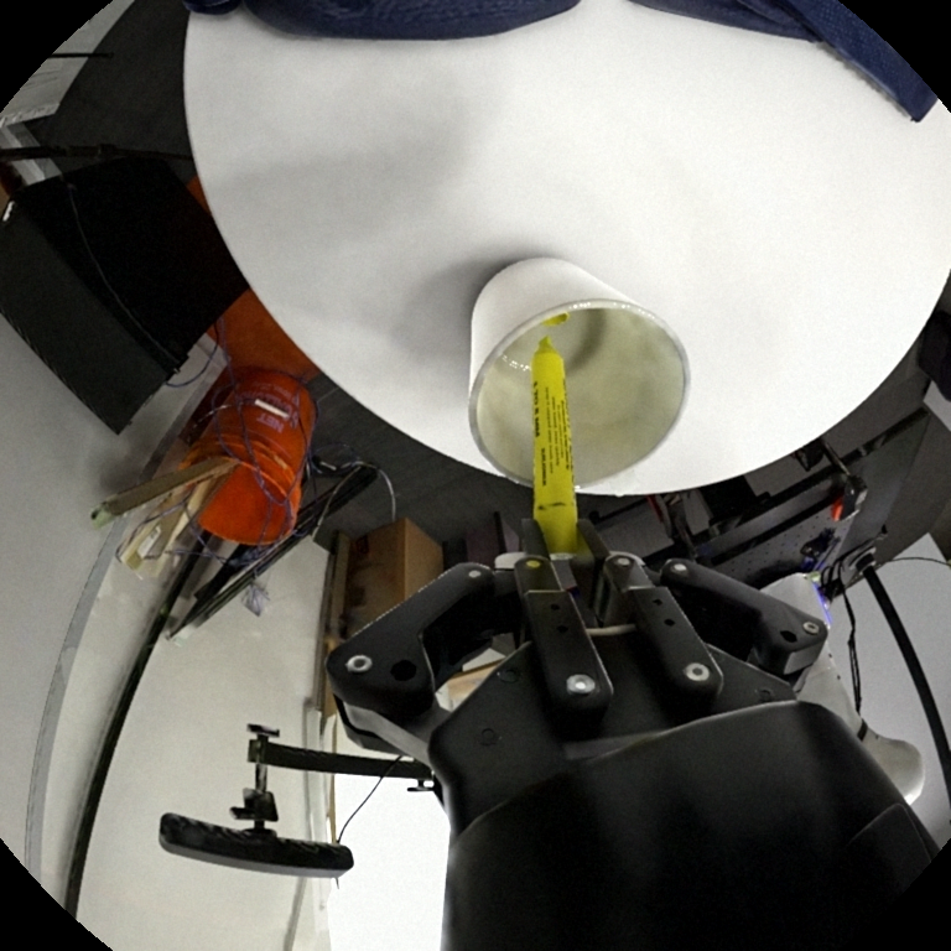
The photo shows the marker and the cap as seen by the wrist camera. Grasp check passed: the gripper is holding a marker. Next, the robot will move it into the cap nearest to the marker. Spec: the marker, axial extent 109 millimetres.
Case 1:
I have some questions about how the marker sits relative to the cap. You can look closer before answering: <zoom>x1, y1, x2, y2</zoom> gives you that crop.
<zoom>500, 270, 630, 400</zoom>
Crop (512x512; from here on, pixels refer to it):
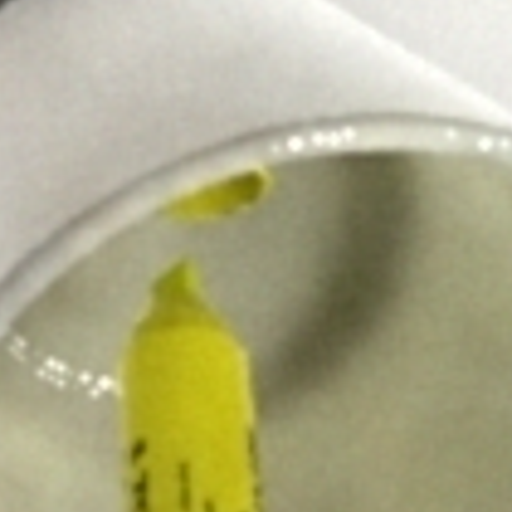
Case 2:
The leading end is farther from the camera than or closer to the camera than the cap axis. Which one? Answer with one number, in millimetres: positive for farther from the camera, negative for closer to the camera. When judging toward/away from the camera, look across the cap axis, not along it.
8.3
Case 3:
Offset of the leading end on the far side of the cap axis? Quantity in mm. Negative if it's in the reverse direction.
8.3
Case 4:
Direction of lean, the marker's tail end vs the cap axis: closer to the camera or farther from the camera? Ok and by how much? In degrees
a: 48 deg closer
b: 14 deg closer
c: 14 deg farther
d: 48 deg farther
b
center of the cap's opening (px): (208, 190)
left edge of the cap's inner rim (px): (150, 200)
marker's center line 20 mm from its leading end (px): (188, 389)
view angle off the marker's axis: 52 deg
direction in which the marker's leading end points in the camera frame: [0.02, -0.95, 0.32]
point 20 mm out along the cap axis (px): (235, 336)
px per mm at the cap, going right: 8.0
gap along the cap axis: 5.4 mm
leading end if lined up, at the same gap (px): (215, 229)
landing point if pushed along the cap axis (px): (170, 224)
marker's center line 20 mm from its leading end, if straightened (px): (202, 405)
